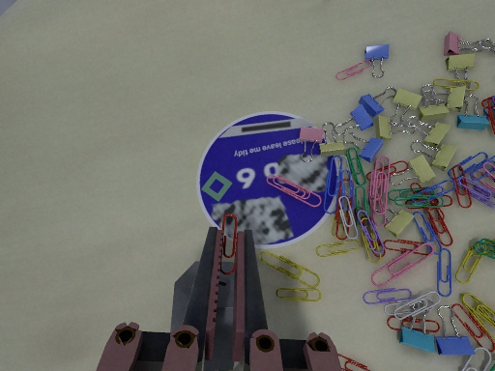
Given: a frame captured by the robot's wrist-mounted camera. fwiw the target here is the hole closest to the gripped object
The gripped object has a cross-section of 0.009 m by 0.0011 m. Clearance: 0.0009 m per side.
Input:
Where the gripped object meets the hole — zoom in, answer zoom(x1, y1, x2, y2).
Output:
zoom(170, 210, 300, 340)
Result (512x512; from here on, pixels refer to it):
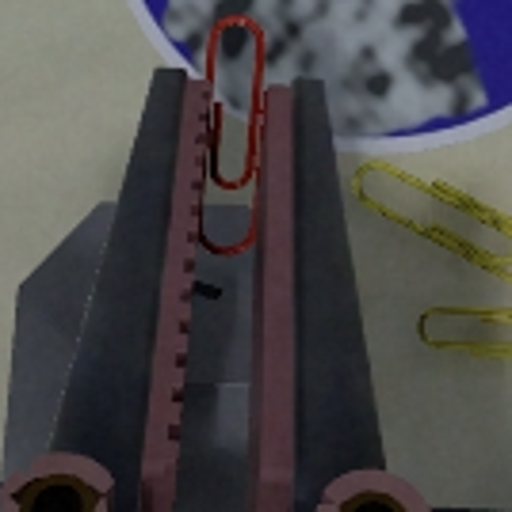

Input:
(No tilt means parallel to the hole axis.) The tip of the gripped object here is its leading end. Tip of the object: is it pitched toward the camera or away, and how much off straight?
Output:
Toward, 10°

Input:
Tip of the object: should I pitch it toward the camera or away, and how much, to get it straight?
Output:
Away, 10°

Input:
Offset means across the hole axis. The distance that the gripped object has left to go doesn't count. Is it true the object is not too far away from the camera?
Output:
Yes

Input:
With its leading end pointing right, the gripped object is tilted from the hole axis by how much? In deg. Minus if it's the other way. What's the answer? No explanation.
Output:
3

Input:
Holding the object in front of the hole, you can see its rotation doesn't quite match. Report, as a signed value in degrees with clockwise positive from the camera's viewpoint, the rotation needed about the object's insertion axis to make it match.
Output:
+22 degrees

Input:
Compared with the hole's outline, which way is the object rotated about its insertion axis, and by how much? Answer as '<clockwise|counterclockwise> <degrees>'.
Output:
counterclockwise 22
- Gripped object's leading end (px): (224, 255)
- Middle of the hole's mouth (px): (187, 283)
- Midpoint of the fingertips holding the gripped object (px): (233, 146)
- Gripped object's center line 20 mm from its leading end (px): (236, 114)
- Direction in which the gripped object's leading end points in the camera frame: [-0.09, 0.98, 0.17]

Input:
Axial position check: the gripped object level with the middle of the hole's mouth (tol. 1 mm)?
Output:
No
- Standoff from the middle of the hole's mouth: 14.0 mm
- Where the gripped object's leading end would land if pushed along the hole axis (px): (211, 339)
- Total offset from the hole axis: 12.4 mm
